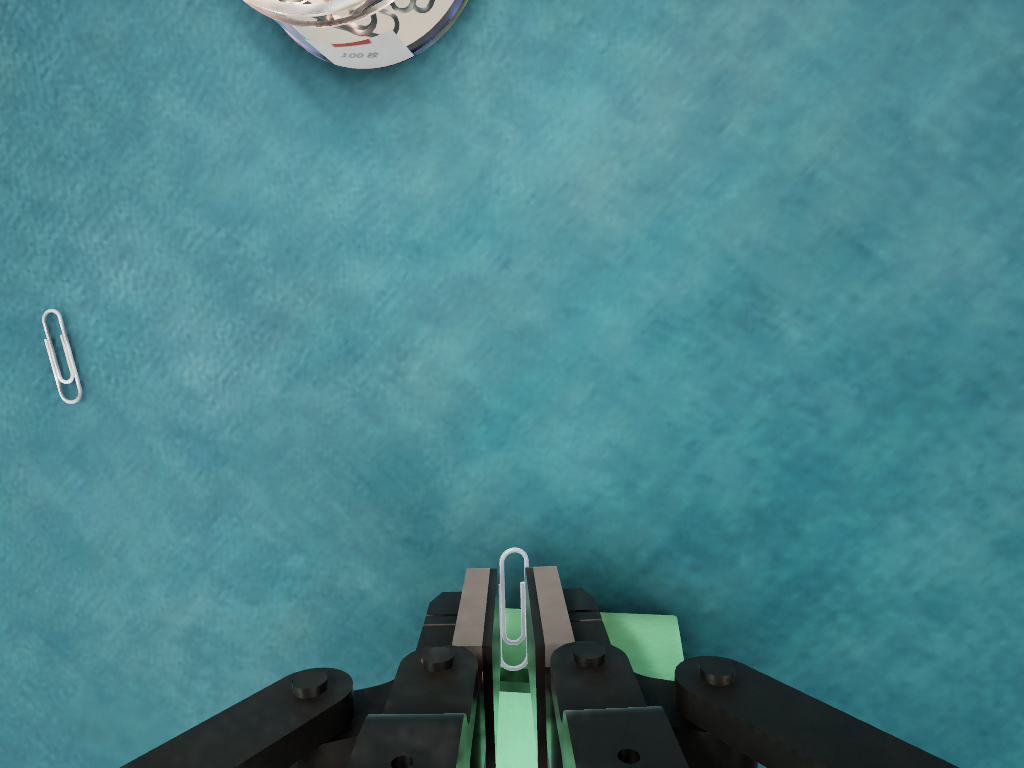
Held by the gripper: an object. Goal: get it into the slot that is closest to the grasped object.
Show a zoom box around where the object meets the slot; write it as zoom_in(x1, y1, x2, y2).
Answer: zoom_in(460, 540, 680, 760)
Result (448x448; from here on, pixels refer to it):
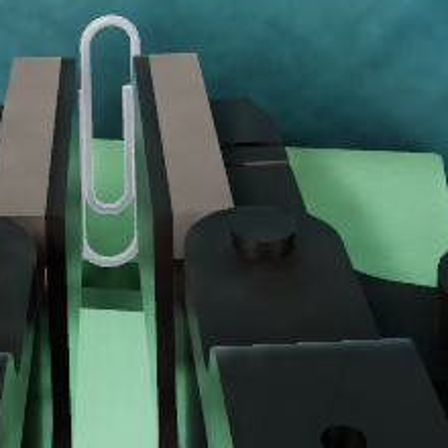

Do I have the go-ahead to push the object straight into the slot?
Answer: No. Turn the object 18° clockwise, as seen from its back end. Then slide it straight in.

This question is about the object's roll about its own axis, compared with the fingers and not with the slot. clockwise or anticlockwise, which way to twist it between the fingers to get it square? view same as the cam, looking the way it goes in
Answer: clockwise

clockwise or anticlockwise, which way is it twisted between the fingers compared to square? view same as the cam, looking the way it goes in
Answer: anticlockwise
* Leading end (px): [111, 265]
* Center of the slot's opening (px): [113, 274]
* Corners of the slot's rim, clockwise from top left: [63, 257], [172, 264], [166, 292], [52, 285]
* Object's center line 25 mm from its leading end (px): [105, 43]
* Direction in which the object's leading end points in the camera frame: [0.03, 0.99, 0.11]
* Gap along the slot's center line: 0.9 mm
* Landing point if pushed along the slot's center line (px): [111, 273]
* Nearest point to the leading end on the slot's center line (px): [113, 266]
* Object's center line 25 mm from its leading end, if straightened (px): [105, 41]
